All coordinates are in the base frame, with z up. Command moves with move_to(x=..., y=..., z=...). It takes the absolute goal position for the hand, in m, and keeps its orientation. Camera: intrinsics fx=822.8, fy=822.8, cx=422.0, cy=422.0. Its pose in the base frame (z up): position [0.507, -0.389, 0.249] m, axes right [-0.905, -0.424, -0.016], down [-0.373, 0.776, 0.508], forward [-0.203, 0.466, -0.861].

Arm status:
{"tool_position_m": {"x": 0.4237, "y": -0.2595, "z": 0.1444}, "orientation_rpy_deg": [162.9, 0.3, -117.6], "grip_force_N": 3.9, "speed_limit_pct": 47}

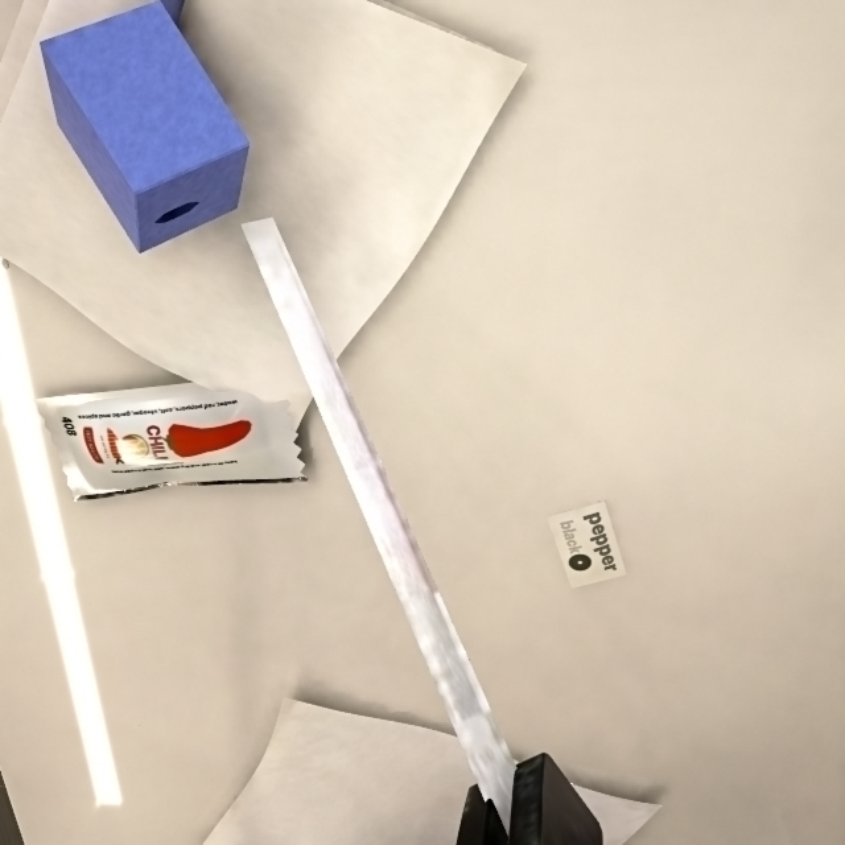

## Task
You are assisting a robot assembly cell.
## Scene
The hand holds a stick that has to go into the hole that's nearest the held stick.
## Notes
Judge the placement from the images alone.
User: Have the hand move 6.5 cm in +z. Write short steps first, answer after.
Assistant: Now at {"x": 0.4237, "y": -0.2595, "z": 0.1444}
Move by {"x": 0.0000, "y": 0.0000, "z": 0.0650}
x: 0.4237 + 0.0000 = 0.4237
y: -0.2595 + 0.0000 = -0.2595
z: 0.1444 + 0.0650 = 0.2094
So: move_to(x=0.4237, y=-0.2595, z=0.2094)
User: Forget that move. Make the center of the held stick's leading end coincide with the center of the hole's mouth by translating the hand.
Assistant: move_to(x=0.4425, y=-0.2541, z=0.1477)
